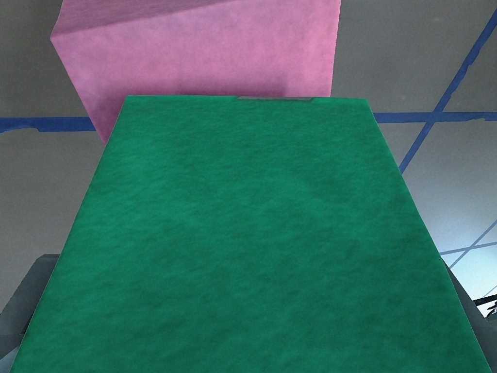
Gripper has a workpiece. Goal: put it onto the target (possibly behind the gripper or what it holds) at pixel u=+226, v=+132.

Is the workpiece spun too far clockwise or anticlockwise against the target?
clockwise
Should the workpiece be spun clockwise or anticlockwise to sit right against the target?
anticlockwise
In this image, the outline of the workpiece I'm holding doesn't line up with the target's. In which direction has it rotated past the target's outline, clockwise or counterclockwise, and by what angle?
Clockwise, 7°.
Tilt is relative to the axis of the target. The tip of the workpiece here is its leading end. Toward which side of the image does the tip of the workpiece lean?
Right
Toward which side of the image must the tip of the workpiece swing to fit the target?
Left
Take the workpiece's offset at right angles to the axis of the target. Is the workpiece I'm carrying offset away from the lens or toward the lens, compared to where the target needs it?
It's offset away from the lens.
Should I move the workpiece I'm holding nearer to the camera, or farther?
I should move it nearer.
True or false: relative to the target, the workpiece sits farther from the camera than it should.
True
